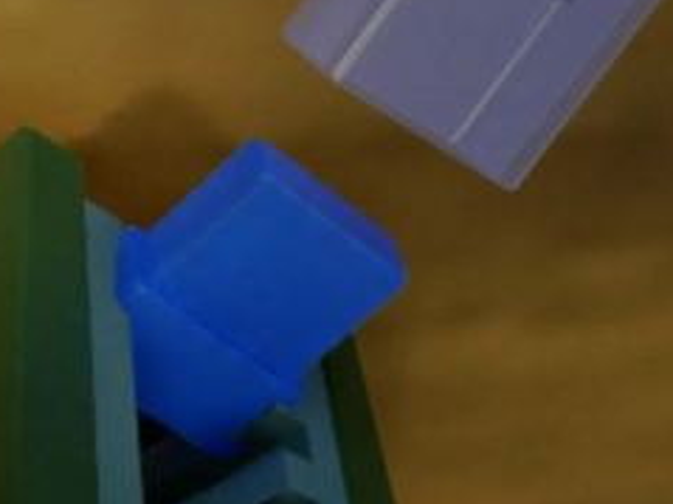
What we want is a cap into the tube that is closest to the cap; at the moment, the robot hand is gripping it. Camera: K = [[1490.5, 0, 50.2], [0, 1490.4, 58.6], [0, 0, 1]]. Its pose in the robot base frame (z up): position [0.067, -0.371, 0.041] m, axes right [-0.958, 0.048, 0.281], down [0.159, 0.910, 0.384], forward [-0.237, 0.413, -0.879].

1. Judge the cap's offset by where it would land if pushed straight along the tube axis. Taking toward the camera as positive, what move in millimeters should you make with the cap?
6 mm
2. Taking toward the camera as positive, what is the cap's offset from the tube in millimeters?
-6 mm
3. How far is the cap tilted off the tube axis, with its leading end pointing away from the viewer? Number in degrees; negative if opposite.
-8
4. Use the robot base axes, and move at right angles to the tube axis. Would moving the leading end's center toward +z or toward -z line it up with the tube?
+z
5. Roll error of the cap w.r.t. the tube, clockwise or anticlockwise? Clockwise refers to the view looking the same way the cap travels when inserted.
anticlockwise
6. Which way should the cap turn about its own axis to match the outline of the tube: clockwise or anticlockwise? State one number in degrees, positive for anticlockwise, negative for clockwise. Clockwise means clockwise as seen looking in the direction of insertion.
-8
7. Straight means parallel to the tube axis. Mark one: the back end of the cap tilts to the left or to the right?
left
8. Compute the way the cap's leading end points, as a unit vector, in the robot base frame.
[-0.65, -0.72, 0.23]
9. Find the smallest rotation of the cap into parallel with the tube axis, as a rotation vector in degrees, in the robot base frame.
[11, -8, 3]
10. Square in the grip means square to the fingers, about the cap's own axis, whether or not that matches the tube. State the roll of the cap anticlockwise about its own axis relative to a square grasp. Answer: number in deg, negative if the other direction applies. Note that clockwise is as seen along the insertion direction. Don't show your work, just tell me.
+7
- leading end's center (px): [334, 207]
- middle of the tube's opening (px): [396, 113]
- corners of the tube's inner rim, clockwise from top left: [289, 41], [452, 143], [501, 184], [333, 80]
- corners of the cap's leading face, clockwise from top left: [251, 128], [396, 237], [416, 285], [265, 173]
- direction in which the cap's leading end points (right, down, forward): [0.65, -0.67, -0.35]
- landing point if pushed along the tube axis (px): [407, 108]
